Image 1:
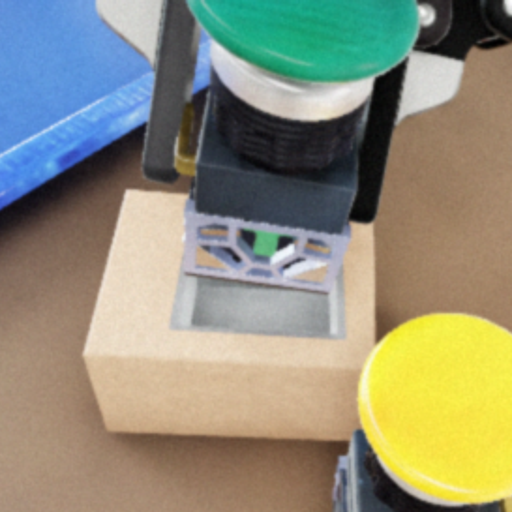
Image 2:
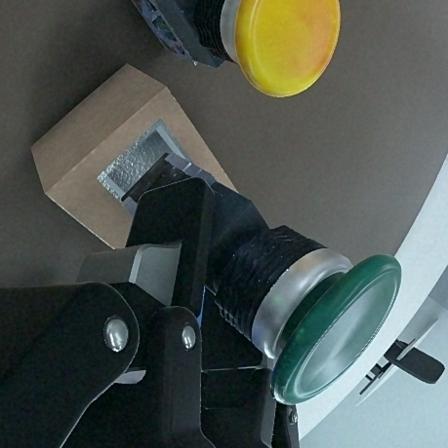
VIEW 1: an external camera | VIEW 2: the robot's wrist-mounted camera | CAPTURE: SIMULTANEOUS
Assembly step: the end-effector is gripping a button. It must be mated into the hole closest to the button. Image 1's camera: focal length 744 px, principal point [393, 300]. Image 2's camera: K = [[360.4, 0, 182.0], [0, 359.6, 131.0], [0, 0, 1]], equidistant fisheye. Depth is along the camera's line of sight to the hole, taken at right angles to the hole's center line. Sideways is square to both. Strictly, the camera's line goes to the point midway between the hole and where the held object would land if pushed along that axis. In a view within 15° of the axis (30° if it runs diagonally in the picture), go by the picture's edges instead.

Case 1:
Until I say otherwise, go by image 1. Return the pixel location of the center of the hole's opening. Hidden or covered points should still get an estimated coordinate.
[263, 286]
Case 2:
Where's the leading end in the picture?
[261, 249]
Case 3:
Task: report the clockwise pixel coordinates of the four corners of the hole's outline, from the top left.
[193, 241], [338, 252], [337, 334], [178, 325]
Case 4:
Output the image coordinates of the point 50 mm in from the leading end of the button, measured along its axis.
[290, 102]
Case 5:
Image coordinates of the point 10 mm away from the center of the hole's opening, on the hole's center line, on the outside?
[263, 262]
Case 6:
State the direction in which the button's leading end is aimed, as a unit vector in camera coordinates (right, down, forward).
[-0.26, 0.51, 0.82]
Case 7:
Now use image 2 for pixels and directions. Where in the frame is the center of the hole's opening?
[159, 183]
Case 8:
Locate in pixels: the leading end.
[170, 205]
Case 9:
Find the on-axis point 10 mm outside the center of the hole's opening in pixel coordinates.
[171, 197]
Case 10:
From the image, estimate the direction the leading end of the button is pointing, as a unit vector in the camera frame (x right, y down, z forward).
[-0.50, -0.23, 0.83]
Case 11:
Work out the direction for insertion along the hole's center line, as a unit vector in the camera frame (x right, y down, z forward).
[-0.48, -0.36, 0.80]
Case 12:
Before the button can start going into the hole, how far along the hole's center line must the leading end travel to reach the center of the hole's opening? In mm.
12.0 mm
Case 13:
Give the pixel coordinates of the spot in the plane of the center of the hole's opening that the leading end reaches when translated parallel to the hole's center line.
[155, 188]
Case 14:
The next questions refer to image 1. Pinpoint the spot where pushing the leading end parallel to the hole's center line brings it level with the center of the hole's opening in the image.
[261, 279]
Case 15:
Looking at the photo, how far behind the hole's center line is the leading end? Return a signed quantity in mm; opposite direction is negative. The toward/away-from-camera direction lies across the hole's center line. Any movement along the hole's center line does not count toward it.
2.4
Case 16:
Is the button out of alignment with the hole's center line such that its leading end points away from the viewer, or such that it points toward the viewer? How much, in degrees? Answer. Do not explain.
Away, 6 deg
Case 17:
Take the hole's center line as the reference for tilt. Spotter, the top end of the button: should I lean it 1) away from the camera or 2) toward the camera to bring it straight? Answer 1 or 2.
1
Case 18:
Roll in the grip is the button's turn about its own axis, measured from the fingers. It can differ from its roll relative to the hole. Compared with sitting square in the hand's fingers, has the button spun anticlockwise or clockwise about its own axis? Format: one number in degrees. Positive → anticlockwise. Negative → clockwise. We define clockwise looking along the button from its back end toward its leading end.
0
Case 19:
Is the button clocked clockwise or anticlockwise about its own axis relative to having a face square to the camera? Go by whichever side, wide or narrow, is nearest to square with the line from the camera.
Anticlockwise
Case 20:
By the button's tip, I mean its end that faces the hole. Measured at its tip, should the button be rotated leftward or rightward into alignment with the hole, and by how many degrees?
Rightward, 6°
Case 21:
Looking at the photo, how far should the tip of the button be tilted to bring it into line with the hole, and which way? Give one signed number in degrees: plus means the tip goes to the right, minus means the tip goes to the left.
6°
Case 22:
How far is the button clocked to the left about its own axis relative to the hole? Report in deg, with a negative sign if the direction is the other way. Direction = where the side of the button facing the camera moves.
1
